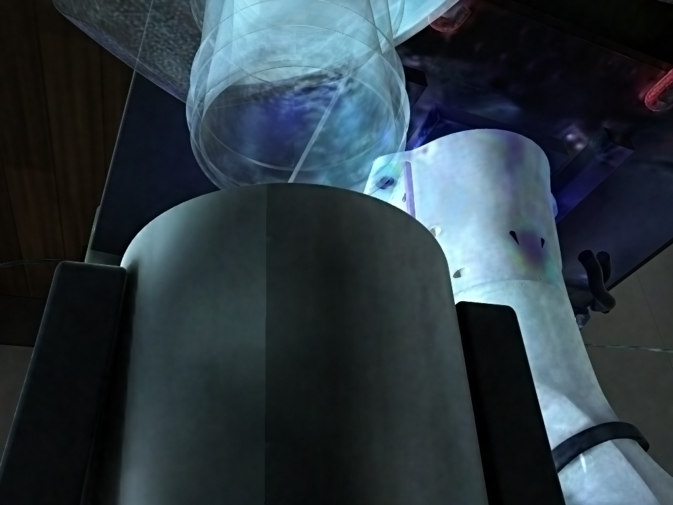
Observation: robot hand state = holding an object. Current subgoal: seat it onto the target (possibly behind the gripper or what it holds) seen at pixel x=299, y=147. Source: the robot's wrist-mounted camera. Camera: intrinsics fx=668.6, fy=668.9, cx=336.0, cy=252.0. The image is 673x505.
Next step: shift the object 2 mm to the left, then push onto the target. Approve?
No. That move goes the wrong way. Shift the object 2 mm to the right. Then slide it straight on.
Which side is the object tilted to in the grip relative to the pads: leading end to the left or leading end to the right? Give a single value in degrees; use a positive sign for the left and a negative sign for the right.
0.8
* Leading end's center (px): (287, 290)
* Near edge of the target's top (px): (300, 56)
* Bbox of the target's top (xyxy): [191, 58, 406, 216]
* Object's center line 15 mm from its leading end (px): (288, 393)
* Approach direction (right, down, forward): [-0.04, -0.79, 0.61]
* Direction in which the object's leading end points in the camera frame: [-0.05, -0.79, 0.62]
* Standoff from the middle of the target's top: 29 mm
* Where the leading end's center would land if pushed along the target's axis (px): (288, 141)
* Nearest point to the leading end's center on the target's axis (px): (300, 295)
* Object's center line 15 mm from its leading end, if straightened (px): (286, 394)
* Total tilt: 1.3°
